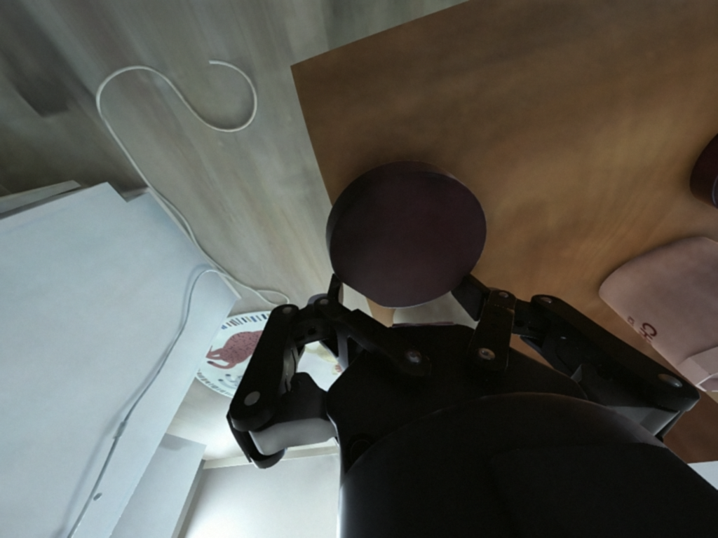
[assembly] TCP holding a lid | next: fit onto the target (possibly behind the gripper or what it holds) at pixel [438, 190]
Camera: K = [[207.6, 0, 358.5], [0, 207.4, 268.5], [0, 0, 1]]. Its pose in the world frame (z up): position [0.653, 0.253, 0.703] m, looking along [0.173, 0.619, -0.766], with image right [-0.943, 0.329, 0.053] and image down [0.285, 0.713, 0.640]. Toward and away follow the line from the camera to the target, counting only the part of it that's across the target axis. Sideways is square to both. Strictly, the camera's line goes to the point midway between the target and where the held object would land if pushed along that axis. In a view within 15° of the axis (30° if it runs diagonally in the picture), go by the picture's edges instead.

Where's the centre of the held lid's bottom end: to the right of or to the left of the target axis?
left
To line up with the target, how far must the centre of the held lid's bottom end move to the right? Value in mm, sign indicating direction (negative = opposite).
38.2
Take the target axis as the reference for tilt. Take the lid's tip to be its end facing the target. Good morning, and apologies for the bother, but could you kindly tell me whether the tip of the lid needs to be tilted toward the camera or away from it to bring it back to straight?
Away
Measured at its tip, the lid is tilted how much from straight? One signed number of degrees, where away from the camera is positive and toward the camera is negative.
-2°
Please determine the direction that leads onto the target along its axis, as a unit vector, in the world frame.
[0.00, 0.00, -1.00]
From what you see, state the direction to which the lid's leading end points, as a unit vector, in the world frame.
[-0.01, -0.03, -1.00]
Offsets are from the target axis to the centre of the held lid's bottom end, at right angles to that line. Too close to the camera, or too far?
Too far.
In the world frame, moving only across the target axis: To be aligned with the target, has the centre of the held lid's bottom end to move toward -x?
yes
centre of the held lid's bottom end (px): (397, 241)
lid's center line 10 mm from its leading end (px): (400, 250)
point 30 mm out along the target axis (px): (457, 209)
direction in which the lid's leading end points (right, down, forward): [-0.05, -0.67, 0.74]
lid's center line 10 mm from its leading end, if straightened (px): (400, 250)
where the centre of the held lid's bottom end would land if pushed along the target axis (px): (392, 228)
